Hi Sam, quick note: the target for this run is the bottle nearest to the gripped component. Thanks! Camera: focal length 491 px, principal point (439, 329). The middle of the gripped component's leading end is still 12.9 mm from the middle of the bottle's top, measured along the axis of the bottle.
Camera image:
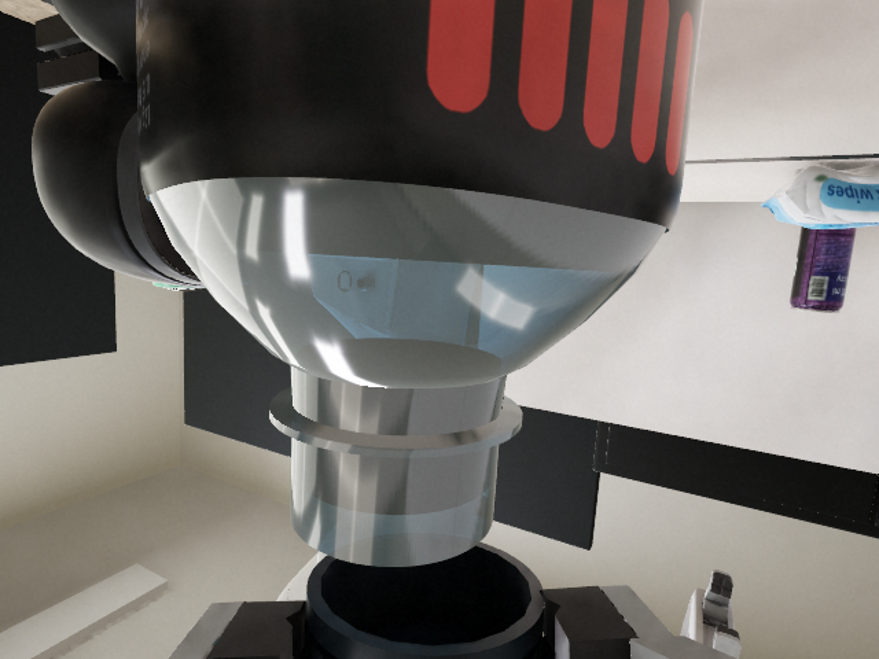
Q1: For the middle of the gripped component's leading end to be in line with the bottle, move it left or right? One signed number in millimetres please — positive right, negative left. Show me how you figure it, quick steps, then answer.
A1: Leading end at (426, 579), bottle at (393, 506)
Gap along the axis ≈ 12.9 mm
Pushed straight on, it lands at (430, 507)
Its miss has a component of 37.2 px right
Scale that way ≈ 6.09 px/mm
Offset = 37.2 / 6.09 = 6.1 mm
Answer: -6.1
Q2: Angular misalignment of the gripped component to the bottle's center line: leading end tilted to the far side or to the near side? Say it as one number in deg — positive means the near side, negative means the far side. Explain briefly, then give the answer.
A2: Leading end at (426, 579)
10 mm back along its center line: (422, 638)
If it were straight, that would be at (423, 632)
The difference has a component of 6.2 px to the near side
At about 4.44 px/mm, that's 6.2 / 4.44 = 1.4 mm
Its tail end leans asin(1.4 / 10) = 8° that way, so its leading end points to the far side
Answer: -8
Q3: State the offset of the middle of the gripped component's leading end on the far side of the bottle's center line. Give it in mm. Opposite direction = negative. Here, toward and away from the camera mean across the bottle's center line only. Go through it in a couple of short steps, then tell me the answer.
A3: Leading end at (426, 579), bottle at (393, 506)
Gap along the axis ≈ 12.9 mm
Pushed straight on, it lands at (430, 507)
Its miss has a component of 0.4 px to the far side
Scale that way ≈ 3.01 px/mm
Offset = 0.4 / 3.01 = 0.1 mm
Answer: 0.1
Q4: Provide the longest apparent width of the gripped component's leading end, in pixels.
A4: 237 px
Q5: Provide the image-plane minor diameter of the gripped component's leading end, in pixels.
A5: 123 px
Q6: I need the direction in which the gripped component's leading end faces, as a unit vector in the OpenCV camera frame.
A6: [0.06, -1.00, 0.00]
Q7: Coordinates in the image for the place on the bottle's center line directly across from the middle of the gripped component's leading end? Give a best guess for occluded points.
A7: (390, 578)
